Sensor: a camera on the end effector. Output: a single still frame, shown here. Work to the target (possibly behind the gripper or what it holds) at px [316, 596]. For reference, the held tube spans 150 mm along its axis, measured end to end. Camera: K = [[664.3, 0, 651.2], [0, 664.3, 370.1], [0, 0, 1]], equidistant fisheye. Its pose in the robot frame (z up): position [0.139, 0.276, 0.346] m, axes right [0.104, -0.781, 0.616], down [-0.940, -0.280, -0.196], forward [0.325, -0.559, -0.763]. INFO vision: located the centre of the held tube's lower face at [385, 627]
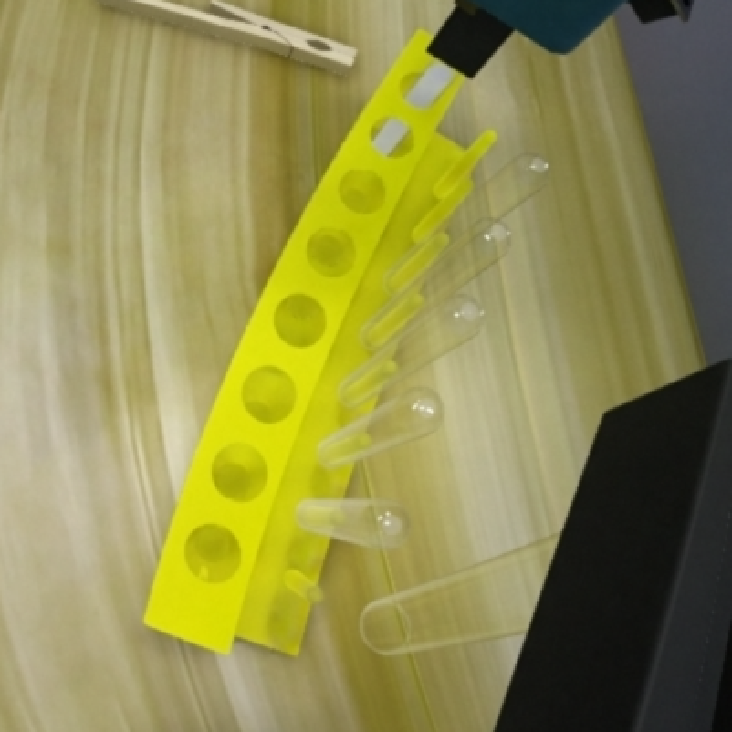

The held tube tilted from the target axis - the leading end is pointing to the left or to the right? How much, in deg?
left, 5 degrees

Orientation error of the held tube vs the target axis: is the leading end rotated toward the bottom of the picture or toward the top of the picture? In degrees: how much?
down, 13 degrees

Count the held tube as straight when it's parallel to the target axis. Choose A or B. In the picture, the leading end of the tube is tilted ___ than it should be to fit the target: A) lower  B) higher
A

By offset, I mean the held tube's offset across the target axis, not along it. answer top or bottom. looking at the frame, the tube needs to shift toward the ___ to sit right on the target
bottom

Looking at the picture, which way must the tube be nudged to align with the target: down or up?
Down

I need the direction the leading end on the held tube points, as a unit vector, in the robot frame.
[-0.24, 0.06, -0.97]

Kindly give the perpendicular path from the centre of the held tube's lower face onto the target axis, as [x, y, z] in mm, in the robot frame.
[-2.2, 4.1, 0.0]

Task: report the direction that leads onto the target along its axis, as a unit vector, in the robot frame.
[0.00, 0.00, -1.00]

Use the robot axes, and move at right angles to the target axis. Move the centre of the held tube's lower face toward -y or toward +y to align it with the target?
+y

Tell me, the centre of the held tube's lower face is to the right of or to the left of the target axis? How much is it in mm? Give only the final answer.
right, 4.3 mm
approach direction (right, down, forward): [-0.62, 0.20, 0.76]
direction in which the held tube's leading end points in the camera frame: [-0.67, 0.40, 0.62]

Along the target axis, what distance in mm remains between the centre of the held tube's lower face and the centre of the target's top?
Unclear when looking along the axis: roughly 70 to 97 mm. A side view would help.
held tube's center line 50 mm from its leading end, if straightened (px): [454, 664]
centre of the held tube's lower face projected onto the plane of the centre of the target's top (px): [326, 592]
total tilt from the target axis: 15 degrees
